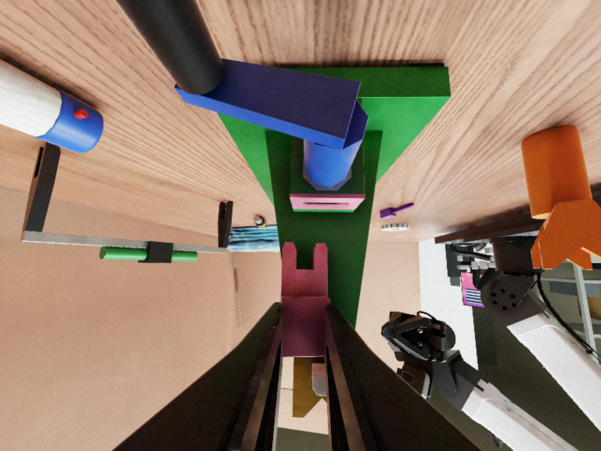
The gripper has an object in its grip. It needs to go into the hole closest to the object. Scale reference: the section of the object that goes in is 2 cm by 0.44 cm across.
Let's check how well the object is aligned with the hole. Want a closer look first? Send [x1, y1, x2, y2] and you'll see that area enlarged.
[180, 170, 400, 390]
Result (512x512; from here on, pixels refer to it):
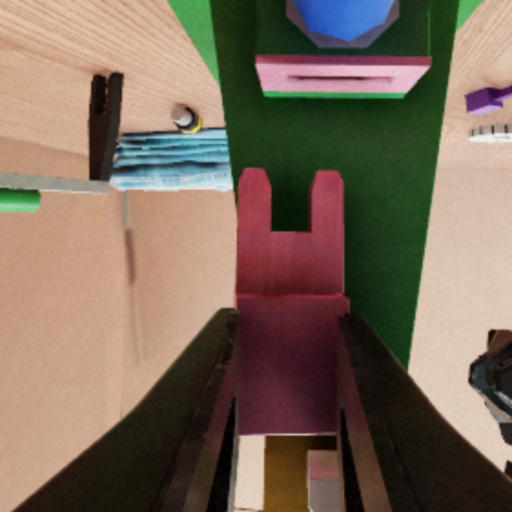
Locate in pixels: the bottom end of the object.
[290, 170]
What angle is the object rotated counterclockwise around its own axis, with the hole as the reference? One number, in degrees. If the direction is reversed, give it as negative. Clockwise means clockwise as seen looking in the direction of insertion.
-8
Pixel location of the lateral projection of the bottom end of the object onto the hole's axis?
[338, 171]
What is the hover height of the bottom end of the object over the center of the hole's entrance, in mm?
18.4 mm
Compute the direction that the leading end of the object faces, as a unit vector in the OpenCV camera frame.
[0.02, -0.98, 0.17]
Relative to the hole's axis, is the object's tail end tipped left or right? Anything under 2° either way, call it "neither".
neither
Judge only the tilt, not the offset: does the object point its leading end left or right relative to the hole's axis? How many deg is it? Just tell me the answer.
0°
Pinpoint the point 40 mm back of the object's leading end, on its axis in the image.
[287, 390]
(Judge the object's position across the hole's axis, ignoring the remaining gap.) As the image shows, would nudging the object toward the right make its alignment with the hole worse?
No
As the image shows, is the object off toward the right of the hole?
No
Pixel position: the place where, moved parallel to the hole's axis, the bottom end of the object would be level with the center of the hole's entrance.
[292, 78]
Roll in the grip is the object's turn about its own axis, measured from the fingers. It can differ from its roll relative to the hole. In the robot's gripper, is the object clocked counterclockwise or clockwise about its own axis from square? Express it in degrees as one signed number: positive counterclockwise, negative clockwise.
-7
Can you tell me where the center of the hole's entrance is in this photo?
[338, 80]
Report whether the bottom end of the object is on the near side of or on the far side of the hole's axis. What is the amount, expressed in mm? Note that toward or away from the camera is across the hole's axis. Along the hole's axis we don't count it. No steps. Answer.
Near side, 1.1 mm
